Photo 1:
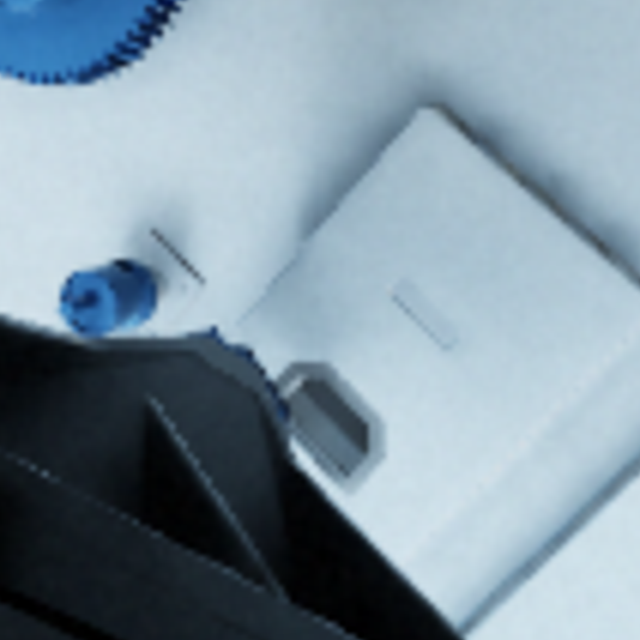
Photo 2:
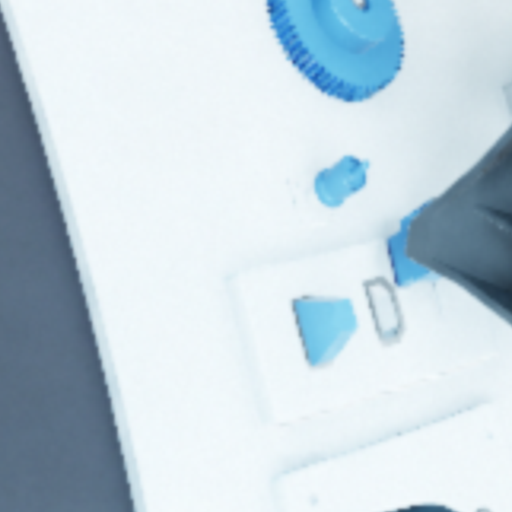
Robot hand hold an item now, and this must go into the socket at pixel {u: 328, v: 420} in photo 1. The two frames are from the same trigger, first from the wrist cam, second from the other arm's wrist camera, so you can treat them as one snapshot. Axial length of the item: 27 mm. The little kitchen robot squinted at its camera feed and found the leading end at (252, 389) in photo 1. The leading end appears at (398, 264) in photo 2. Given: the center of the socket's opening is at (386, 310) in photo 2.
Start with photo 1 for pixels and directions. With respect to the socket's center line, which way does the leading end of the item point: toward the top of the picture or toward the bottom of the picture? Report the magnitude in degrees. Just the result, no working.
Down, 3.1 degrees
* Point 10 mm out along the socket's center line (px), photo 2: (405, 300)
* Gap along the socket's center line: 12.3 mm
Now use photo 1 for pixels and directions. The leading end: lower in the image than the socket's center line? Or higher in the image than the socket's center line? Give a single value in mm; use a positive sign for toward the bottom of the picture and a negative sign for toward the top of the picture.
-7.5
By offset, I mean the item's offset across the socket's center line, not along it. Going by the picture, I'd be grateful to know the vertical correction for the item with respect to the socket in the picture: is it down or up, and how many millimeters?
Down, 7.5 mm
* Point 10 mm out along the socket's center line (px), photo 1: (308, 435)
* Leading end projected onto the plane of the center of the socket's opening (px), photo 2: (375, 277)
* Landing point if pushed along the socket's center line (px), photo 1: (280, 373)
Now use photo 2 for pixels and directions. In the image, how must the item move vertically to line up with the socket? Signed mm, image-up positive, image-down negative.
-11.9 mm
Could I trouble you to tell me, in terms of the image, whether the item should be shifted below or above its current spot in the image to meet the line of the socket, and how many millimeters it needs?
Below, 11.9 mm
